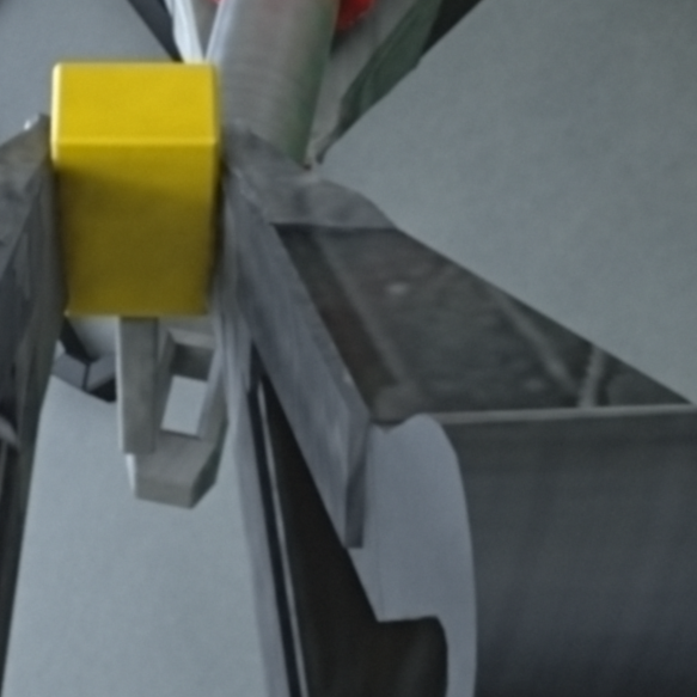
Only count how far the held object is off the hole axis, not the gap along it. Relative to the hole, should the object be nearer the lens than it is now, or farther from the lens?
Farther

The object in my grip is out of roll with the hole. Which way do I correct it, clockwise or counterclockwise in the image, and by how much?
Clockwise, by 13°.

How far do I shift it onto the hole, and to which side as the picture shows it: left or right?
4.3 mm to the right

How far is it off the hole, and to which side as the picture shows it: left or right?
4.3 mm to the left

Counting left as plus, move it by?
-4.3 mm

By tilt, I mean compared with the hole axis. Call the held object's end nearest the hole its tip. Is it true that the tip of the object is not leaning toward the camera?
No
